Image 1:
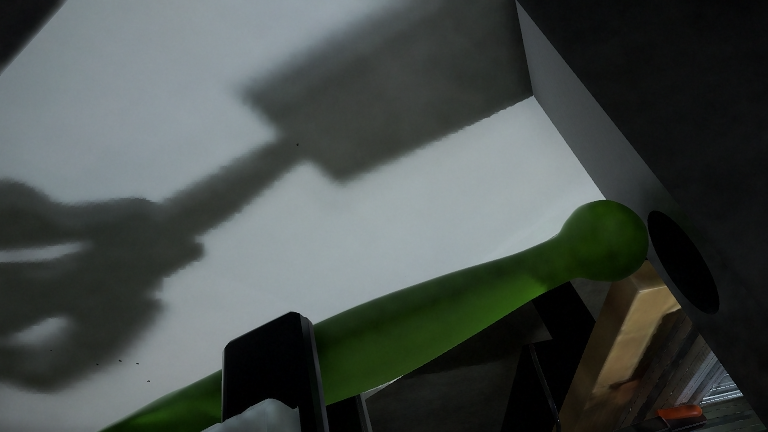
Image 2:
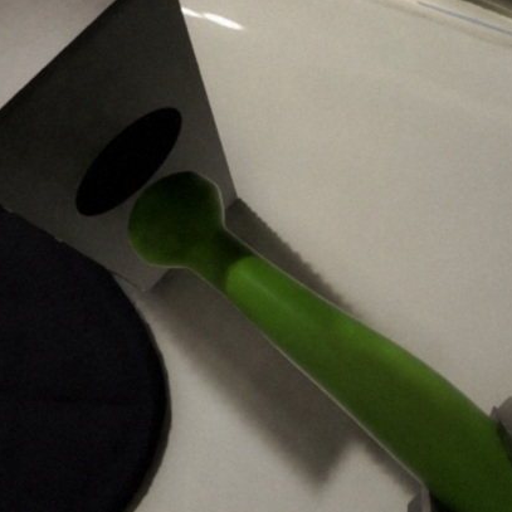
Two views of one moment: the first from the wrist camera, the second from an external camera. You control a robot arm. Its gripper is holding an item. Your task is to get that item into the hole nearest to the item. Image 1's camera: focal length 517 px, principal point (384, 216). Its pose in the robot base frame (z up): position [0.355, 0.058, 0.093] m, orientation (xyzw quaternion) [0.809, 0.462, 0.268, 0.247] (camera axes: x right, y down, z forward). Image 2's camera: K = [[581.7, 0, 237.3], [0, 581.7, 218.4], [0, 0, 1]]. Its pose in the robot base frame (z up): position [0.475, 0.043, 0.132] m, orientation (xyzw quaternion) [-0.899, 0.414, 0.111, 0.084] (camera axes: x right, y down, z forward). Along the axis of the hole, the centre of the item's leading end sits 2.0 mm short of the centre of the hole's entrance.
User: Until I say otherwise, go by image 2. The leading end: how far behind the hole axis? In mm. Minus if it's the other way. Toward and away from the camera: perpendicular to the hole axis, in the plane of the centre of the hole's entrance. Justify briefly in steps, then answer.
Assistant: Image 2: leading end at (145, 191), hole at (131, 162)
Image 1: leading end at (644, 225), hole at (680, 262)
Let g be the gap along the axis, d the offset away from image 2's camera, and s the offset downward in image 2
s ≈ 2.3 mm
In image 2 it looks 5.8 mm out along the axis: 0.9 g + 0.43 d = 5.8
In image 1 it looks -9.7 mm across the axis (down is positive): -0.95 d - 0.32 s = -9.7
Solving: g = 1.9 mm, d = 9.4 mm
Final answer: +9.4

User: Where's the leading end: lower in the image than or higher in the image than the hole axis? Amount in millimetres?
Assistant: 2.3 mm lower

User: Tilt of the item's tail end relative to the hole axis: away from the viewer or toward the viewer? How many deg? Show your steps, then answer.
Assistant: If it were straight, the item would be seen about 67° from end-on
It's seen about 71° from end-on
Its tail end leans 71 - 67 = 4° away from the viewer, so its leading end points toward the viewer
Final answer: 4 degrees away

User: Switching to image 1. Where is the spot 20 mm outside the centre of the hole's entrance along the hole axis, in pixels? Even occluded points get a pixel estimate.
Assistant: (588, 304)

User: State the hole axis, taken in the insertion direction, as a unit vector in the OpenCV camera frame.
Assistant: [0.88, -0.45, -0.15]

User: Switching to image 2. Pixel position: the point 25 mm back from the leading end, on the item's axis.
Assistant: (236, 275)

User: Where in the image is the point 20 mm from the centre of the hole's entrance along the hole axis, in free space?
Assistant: (208, 232)

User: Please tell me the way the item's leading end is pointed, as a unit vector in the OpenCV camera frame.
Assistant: [-0.73, -0.65, 0.19]

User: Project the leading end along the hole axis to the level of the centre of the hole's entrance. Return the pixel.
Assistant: (138, 185)

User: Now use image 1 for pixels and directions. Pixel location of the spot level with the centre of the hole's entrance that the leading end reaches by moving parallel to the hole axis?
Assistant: (653, 221)
